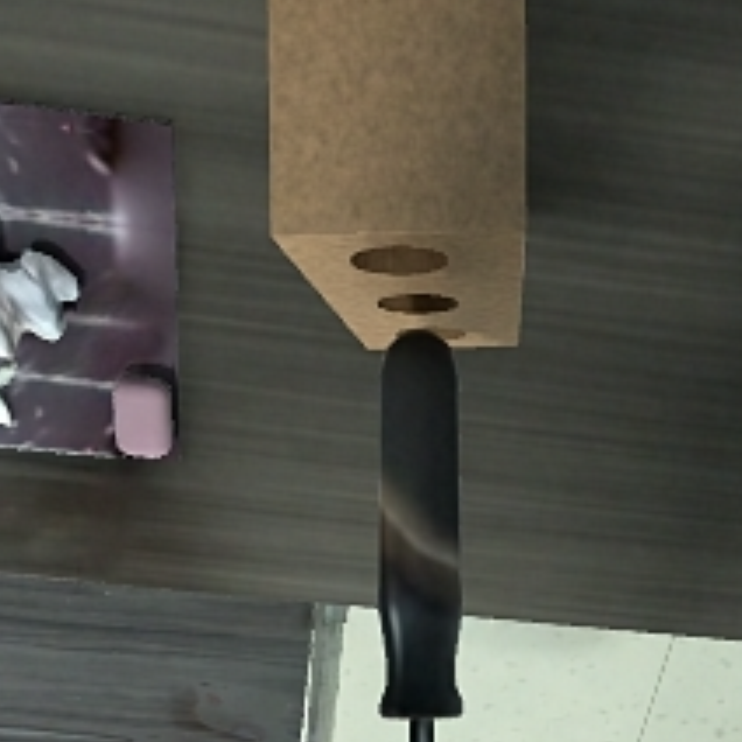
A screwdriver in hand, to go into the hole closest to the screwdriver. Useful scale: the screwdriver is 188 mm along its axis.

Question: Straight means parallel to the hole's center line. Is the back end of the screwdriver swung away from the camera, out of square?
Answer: No

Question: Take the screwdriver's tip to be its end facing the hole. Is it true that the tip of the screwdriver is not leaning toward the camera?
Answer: Yes

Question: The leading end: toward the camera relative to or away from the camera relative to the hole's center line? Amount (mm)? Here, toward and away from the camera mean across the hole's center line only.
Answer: Can't tell exactly from this view: probably between 19.0 mm toward and 4.0 mm toward. A closer look or another angle would help.

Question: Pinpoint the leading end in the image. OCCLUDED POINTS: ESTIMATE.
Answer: (418, 334)

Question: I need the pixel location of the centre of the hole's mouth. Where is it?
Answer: (418, 304)

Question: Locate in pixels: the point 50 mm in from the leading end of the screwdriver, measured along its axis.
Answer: (420, 542)

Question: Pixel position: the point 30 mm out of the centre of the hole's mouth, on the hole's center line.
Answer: (419, 429)

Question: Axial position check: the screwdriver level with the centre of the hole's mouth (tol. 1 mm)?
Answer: no

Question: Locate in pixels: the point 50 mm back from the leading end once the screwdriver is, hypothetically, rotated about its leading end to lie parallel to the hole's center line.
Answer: (420, 547)

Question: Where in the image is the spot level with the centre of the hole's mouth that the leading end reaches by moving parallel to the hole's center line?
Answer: (418, 298)
